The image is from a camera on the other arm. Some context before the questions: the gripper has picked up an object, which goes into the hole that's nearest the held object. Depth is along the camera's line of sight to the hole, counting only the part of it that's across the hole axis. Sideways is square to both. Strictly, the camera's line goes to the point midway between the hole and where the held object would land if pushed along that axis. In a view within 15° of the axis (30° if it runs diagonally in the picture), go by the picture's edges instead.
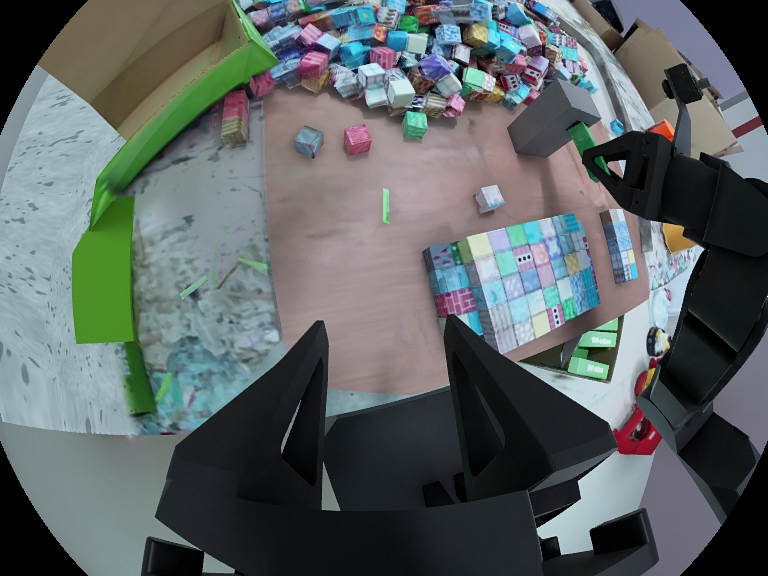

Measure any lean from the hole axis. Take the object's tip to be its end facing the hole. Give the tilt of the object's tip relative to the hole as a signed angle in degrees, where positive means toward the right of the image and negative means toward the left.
-4°
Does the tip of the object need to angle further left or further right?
Further right
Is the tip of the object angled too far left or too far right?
Too far left
